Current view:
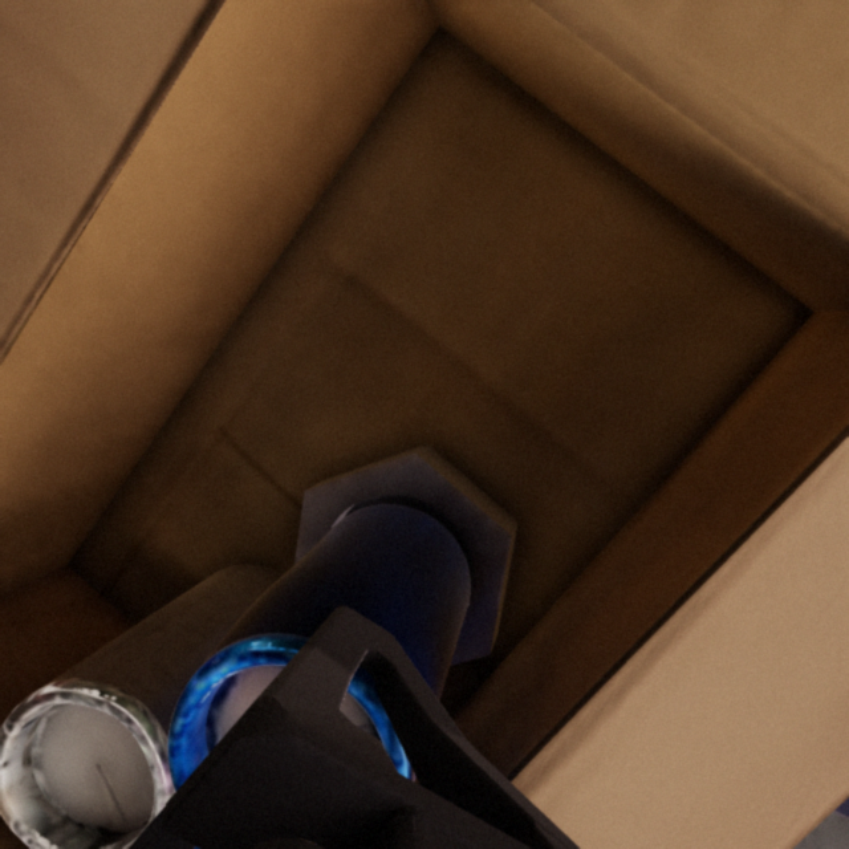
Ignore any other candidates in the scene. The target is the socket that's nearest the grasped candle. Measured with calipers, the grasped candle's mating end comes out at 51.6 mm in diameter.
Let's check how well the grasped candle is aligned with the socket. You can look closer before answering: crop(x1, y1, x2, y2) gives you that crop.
crop(240, 420, 540, 720)
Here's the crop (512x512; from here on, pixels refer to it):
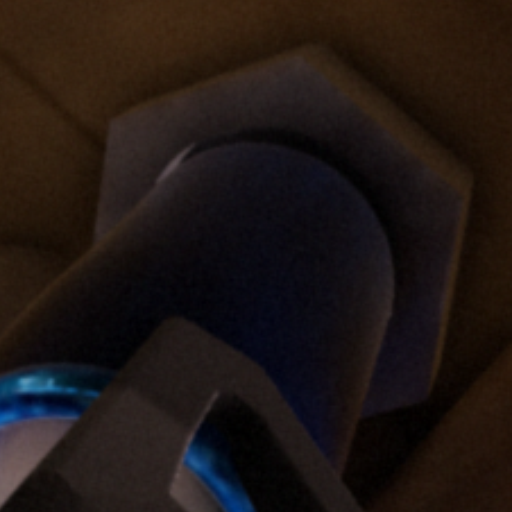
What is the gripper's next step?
Swing the grasped candle's tail end 3.2 degrees left and 2.3 degrees up in the image, pivoting on its leading end. Shift the grasped candle 1 mm left. Then push it straight in.
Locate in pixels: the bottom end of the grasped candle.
(261, 269)
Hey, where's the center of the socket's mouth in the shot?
(265, 259)
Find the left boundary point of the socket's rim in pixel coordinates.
(136, 250)
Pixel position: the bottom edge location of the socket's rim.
(266, 389)
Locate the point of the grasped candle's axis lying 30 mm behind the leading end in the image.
(226, 331)
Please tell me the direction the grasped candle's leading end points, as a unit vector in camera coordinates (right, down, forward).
[0.16, -0.17, 0.97]
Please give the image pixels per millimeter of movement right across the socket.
4.9
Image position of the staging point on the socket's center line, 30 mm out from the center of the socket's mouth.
(222, 310)
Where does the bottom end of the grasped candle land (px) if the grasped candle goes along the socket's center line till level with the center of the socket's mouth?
(271, 258)
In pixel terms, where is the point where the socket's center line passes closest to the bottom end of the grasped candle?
(255, 271)
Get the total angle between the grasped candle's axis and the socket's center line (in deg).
4.0 degrees
